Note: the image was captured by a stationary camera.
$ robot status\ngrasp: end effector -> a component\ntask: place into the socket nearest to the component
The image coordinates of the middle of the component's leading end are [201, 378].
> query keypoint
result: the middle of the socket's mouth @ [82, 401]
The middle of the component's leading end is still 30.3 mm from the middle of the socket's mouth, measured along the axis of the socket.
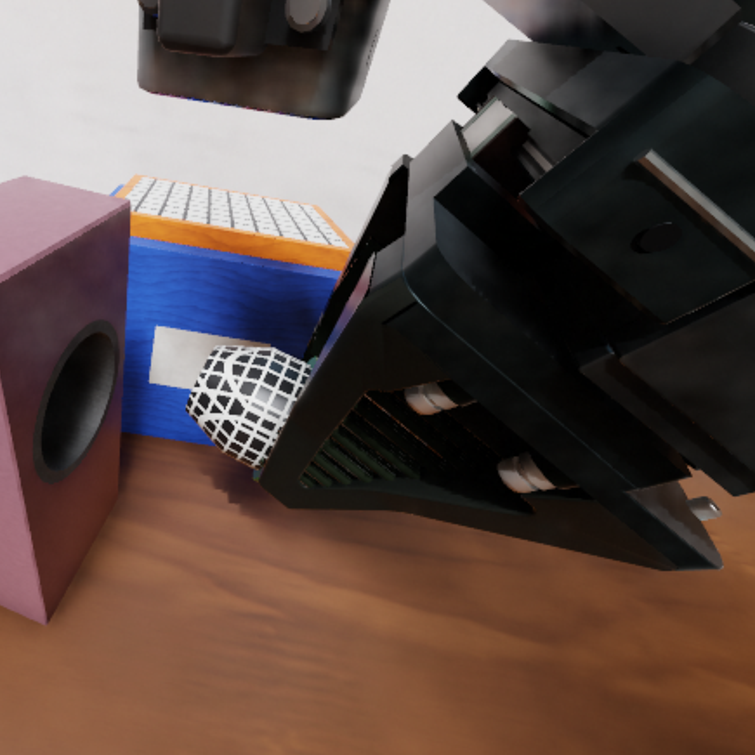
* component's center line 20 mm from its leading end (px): [255, 404]
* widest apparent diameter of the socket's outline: 147 px
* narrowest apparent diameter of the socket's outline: 56 px
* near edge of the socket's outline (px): [49, 397]
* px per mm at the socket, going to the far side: 1.3
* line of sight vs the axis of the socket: 68°
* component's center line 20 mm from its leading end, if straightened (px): [258, 395]
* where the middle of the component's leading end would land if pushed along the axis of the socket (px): [120, 352]
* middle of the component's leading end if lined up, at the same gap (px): [175, 433]

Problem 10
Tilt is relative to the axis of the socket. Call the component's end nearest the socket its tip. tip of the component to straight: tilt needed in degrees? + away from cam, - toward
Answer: +3°

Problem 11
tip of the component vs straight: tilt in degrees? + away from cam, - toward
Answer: -3°

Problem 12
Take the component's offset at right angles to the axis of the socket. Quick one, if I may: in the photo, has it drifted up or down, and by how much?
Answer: Up, 19.1 mm

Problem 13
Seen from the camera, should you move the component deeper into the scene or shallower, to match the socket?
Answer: Shallower

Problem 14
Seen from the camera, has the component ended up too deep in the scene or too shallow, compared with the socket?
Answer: Too deep
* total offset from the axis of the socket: 26.8 mm
